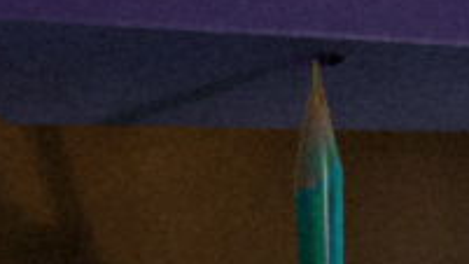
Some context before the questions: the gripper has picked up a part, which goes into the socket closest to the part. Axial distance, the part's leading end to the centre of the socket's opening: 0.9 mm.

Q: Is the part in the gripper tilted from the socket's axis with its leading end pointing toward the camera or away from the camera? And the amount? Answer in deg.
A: 14° toward
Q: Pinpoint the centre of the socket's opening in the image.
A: (317, 60)
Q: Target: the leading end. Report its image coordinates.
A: (315, 59)
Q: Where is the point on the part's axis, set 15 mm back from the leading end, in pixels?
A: (318, 181)
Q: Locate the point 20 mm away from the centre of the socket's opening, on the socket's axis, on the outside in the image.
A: (321, 215)
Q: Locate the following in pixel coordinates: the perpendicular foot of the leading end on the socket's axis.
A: (317, 67)
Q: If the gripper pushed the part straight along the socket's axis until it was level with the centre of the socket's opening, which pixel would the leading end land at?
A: (315, 51)
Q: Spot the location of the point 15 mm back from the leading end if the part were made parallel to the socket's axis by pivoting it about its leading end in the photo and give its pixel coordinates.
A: (318, 183)
